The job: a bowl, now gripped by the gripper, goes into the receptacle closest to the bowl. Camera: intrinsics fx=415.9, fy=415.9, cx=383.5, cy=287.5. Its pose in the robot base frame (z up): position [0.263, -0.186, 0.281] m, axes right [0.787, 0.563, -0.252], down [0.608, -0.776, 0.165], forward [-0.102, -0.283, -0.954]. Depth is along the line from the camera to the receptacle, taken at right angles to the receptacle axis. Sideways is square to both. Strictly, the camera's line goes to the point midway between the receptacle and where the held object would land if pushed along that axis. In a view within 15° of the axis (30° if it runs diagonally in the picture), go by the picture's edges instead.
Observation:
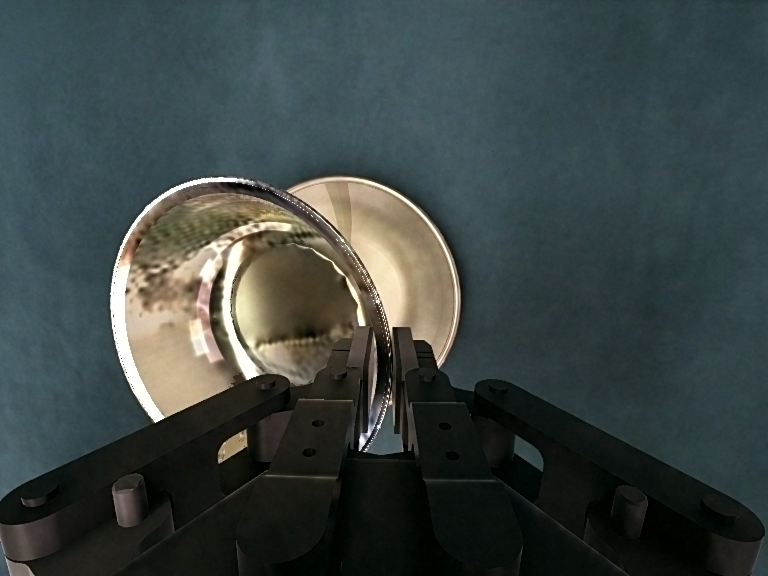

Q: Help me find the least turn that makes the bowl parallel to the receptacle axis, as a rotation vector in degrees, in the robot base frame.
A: [-5, 2, 0]

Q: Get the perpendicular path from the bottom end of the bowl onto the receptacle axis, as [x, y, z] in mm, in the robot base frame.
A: [6.6, 6.9, 0.0]

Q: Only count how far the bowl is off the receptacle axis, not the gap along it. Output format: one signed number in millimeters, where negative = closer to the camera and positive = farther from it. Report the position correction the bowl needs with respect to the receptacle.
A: -9

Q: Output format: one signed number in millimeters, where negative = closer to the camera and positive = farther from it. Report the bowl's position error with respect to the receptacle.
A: 9

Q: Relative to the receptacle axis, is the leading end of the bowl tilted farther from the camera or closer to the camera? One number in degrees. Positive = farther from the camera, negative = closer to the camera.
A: -5

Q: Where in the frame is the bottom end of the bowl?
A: (293, 315)

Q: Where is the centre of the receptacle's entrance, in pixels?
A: (338, 298)

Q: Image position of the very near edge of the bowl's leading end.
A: (359, 281)

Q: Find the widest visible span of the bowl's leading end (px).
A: 163

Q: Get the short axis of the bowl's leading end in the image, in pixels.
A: 136

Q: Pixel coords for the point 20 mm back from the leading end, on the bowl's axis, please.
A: (269, 328)

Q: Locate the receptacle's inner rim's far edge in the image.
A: (252, 343)

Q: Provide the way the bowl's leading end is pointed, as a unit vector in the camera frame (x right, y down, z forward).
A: [0.32, -0.21, 0.92]

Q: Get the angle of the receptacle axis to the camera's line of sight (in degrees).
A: 24

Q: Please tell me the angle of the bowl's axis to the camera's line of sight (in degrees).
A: 35

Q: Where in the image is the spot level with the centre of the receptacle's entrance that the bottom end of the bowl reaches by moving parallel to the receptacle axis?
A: (323, 301)
